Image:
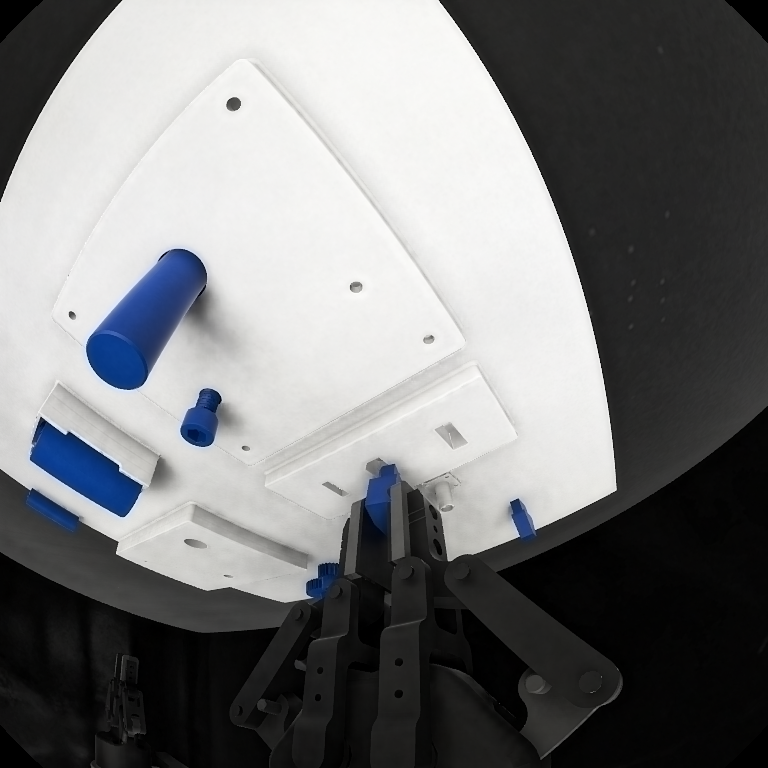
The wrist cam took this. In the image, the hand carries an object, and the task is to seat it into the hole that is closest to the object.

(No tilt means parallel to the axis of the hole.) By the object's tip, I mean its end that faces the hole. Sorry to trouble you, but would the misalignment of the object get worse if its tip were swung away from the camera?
Yes

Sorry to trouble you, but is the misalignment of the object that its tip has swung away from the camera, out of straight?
Yes

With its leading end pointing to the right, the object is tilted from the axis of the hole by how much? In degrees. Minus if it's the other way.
+9

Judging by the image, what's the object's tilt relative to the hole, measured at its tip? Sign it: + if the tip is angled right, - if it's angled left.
9°

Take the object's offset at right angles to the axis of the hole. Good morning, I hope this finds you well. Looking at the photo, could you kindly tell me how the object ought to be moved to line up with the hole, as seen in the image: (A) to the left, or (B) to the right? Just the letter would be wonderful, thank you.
A

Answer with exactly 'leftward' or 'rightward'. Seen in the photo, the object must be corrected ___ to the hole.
leftward

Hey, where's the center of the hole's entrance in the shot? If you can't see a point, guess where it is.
(381,470)

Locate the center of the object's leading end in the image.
(392,478)

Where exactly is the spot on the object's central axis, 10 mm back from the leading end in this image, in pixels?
(390,493)

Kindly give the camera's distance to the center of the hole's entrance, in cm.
16.7 cm

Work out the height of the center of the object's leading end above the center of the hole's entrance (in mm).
5 mm

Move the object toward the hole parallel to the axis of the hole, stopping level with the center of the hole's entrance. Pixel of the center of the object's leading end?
(390,469)

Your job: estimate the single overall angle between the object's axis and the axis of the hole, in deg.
20°
